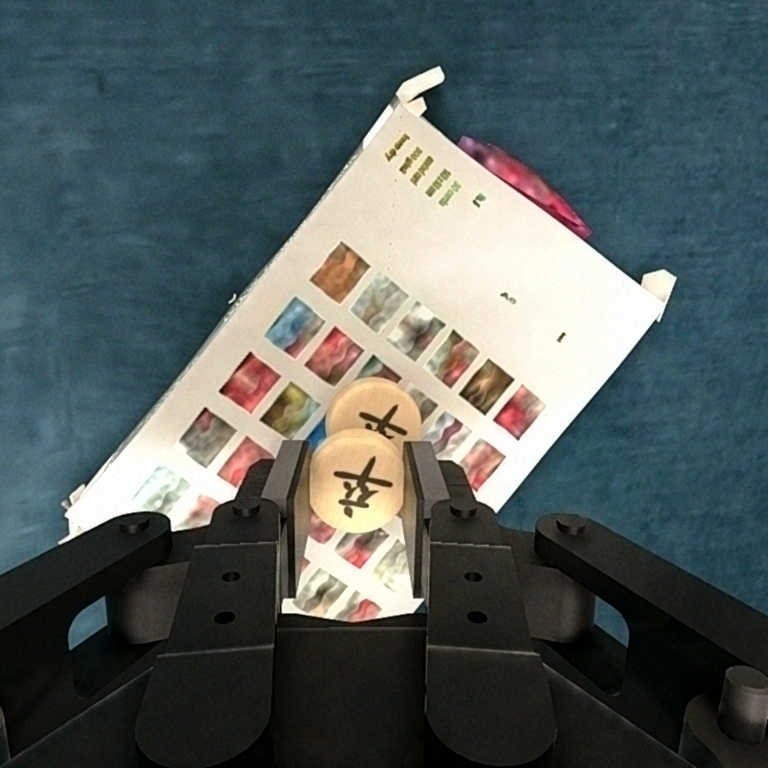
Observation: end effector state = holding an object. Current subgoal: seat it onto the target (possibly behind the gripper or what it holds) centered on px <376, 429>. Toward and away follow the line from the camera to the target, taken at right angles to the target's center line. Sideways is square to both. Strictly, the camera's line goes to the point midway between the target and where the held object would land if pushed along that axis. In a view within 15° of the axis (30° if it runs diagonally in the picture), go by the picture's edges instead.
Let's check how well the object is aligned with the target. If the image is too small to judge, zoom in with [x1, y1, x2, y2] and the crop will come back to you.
[200, 320, 470, 590]
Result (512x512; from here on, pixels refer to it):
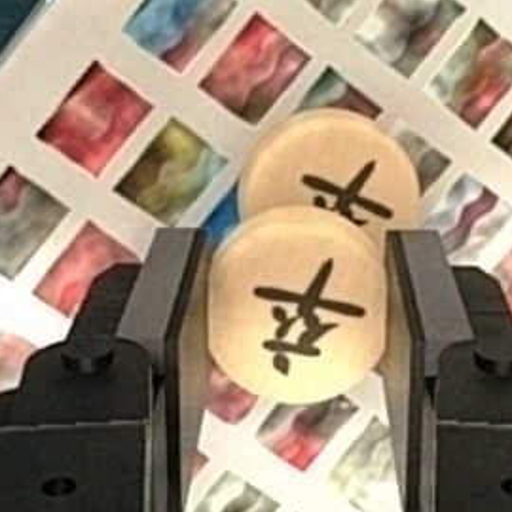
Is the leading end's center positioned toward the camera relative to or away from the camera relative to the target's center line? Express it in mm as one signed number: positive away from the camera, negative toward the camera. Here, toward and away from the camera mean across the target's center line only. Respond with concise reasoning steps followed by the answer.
Leading end at (297, 291), target at (334, 207)
Gap along the axis ≈ 1.8 mm
Pushed straight on, it lands at (296, 287)
Its miss has a component of 52.7 px away from the camera
Scale that way ≈ 6.85 px/mm
Offset = 52.7 / 6.85 = 7.7 mm
Final answer: 7.7
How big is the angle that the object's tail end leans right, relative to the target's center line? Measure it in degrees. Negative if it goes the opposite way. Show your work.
Leading end at (297, 291)
10 mm back along its center line: (297, 316)
If it were straight, that would be at (307, 315)
The difference has a component of 10.0 px left
At about 7.72 px/mm, that's 10.0 / 7.72 = 1.3 mm
Its tail end leans asin(1.3 / 10) = 7° that way, so its leading end points right
Final answer: -7
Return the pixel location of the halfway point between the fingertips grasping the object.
(297, 318)
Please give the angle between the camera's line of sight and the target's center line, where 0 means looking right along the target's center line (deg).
16°
